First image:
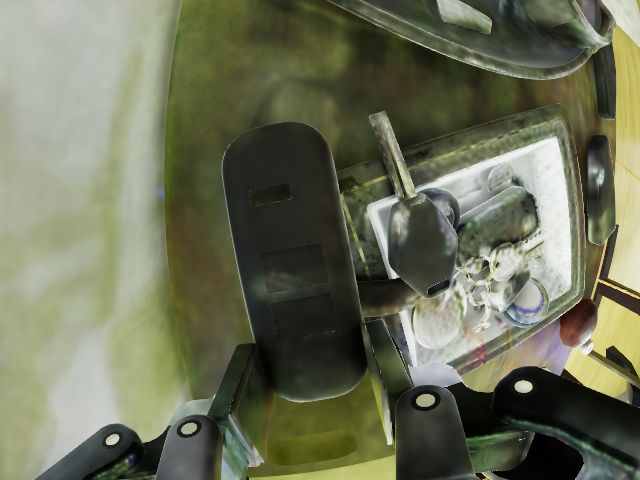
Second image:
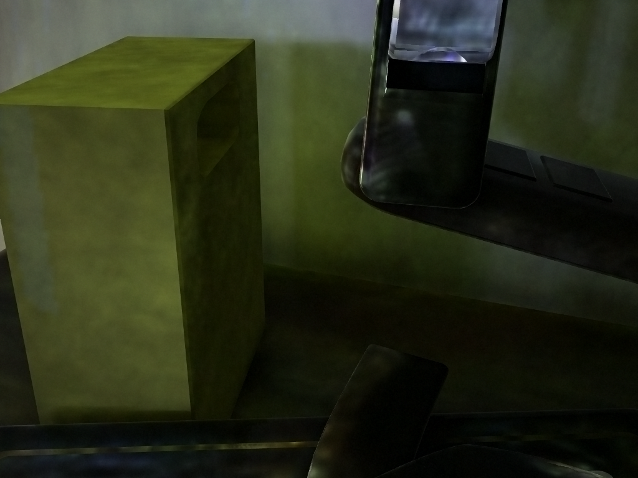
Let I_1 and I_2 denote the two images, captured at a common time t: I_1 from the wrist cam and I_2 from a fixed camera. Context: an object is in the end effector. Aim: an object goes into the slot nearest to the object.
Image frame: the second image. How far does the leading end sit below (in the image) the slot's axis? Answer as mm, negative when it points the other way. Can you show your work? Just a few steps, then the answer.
Leading end at (344, 146), slot at (220, 124)
Gap along the axis ≈ 29.1 mm
Pushed straight in, it lands at (209, 141)
Its miss has a component of 16.7 px toward the bottom of the picture
Scale that way ≈ 4.59 px/mm
Offset = 16.7 / 4.59 = 3.6 mm
=> 3.6
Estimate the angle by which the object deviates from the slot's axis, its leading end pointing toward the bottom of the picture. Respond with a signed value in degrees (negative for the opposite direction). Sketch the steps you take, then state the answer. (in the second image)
Leading end at (344, 146)
50 mm back along its center line: (576, 210)
If it were straight, that would be at (592, 155)
The difference has a component of 56.5 px toward the bottom of the picture
At about 4.9 px/mm, that's 56.5 / 4.9 = 11.5 mm
Its rear end leans asin(11.5 / 50) = 13° that way, so its leading end points toward the top of the picture
=> -13
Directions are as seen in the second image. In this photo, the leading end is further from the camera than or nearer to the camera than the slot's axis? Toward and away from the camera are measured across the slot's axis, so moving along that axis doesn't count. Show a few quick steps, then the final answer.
The second image: leading end at (344, 146), slot at (220, 124)
The first image: leading end at (322, 396), slot at (311, 448)
Let g be the gap along the axis, d the offset away from the second image's camera, and s the offset downward in the second image
s ≈ 3.6 mm
In the second image it looks 25.8 mm out along the axis: 0.97 g + 0.25 d = 25.8
In the first image it looks 9.6 mm across the axis (right is positive): -0.88 d + 0.47 s = 9.6
Solving: g = 28.9 mm, d = -9.0 mm
=> nearer
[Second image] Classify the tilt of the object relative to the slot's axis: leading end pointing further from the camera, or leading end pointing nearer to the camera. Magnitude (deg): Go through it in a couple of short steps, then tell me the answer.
If it were straight, the object would be seen about 85° from end-on
It's seen about 89° from end-on
Its rear end leans 89 - 85 = 4° further from the camera, so its leading end points nearer to the camera
=> 4° nearer
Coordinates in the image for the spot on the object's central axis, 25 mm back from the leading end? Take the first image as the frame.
(308, 331)
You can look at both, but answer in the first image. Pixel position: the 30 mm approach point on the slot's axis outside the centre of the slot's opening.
(295, 400)
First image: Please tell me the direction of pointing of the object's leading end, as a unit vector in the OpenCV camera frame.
[0.19, 0.98, 0.01]
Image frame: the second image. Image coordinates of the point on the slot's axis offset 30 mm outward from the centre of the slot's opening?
(353, 129)
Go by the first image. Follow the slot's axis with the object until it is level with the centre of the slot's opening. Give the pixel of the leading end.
(334, 442)
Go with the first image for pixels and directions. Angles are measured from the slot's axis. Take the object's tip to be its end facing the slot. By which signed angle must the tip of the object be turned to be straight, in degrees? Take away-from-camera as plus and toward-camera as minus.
+14°
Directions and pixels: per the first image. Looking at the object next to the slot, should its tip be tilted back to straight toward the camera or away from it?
Its tip should be tilted back away from the camera.
